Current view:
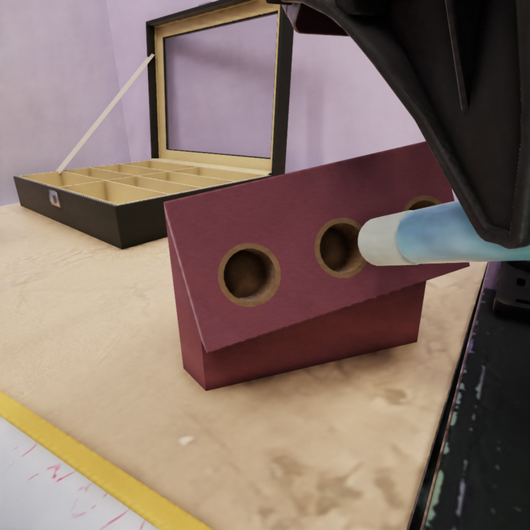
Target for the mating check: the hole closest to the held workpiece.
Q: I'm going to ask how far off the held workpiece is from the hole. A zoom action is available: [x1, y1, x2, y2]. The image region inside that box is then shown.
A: [270, 130, 500, 360]
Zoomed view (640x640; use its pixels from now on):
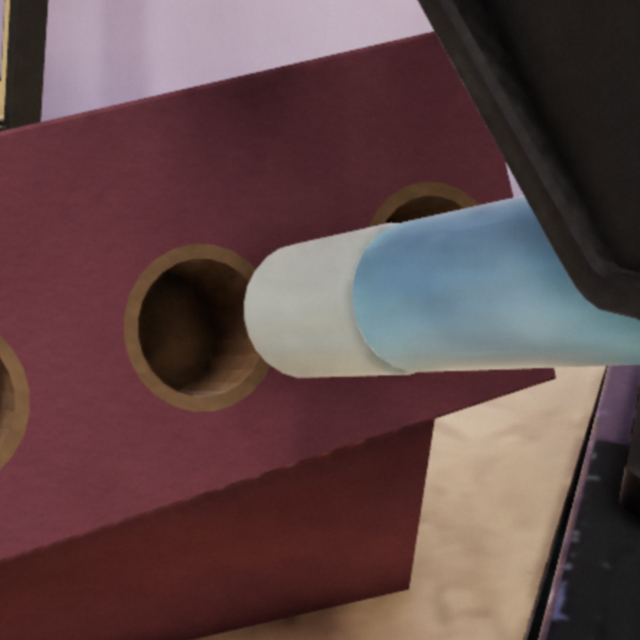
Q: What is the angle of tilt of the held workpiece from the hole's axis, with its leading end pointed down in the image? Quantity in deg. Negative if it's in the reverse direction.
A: 0.5
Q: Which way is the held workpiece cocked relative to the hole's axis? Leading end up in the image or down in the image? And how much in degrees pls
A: down, 0.5 deg
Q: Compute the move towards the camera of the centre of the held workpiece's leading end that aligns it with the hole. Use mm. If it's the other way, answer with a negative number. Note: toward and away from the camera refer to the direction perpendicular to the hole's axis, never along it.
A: 7
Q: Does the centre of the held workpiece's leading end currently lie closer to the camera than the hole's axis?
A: no
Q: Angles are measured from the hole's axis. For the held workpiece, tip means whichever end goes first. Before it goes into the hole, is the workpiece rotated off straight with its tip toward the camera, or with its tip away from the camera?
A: It's rotated with its tip toward the camera.
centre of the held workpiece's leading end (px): (295, 311)
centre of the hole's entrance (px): (202, 327)
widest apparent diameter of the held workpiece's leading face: 130 px
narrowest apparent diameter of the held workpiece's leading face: 109 px
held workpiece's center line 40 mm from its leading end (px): (499, 286)
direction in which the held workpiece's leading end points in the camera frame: [-0.33, 0.02, 0.94]
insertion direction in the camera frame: [-0.24, 0.00, 0.97]
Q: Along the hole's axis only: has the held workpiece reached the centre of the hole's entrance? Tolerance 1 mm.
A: no
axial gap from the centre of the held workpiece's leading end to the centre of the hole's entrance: 18 mm
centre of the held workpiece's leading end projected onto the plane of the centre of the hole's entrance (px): (241, 318)
